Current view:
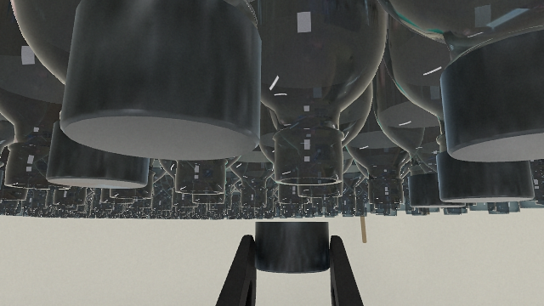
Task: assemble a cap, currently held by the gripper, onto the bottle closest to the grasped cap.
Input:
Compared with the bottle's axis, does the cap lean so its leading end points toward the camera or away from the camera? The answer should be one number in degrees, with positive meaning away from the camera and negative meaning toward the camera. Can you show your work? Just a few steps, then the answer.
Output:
If it were straight, the cap would be seen about 90° from end-on
It's seen about 90° from end-on
Its back end leans 90 - 90 = 0°
Answer: 0
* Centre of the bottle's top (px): x=308, y=181
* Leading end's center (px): x=291, y=221
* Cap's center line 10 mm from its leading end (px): x=291, y=248
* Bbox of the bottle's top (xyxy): [274, 177, 342, 185]
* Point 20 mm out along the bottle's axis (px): x=309, y=238
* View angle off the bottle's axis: 83°
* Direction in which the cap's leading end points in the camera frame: [0.00, -0.98, 0.21]
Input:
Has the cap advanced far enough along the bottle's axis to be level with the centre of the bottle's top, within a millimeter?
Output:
No
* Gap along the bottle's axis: 14.4 mm
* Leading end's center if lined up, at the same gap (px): x=308, y=221
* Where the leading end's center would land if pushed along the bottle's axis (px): x=291, y=184
